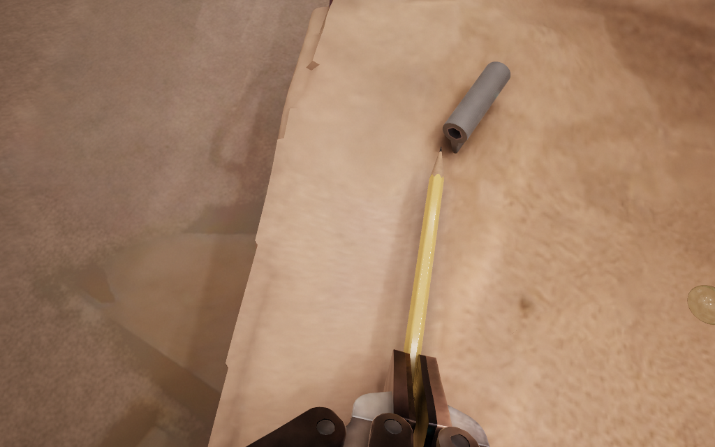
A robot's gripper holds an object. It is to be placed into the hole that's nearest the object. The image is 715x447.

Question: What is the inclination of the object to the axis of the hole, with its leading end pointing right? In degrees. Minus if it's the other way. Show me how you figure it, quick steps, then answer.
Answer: Leading end at (441, 146)
50 mm back along its center line: (429, 232)
If it were straight, that would be at (389, 219)
The difference has a component of 39.7 px right
At about 2.03 px/mm, that's 39.7 / 2.03 = 19.6 mm
Its rear end leans asin(19.6 / 50) = 23° that way, so its leading end points left
Final answer: -23
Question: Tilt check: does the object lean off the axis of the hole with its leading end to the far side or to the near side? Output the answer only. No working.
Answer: far side
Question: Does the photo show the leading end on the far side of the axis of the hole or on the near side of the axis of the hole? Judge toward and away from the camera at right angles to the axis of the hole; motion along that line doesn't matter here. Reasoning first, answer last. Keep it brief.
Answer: Leading end at (441, 146), hole at (454, 133)
Gap along the axis ≈ 13.9 mm
Pushed straight in, it lands at (454, 128)
Its miss has a component of 4.5 px to the near side
Scale that way ≈ 1.09 px/mm
Offset = 4.5 / 1.09 = 4.1 mm
Final answer: near side
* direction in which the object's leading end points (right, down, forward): [0.21, -0.91, 0.35]
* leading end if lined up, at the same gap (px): (441, 151)
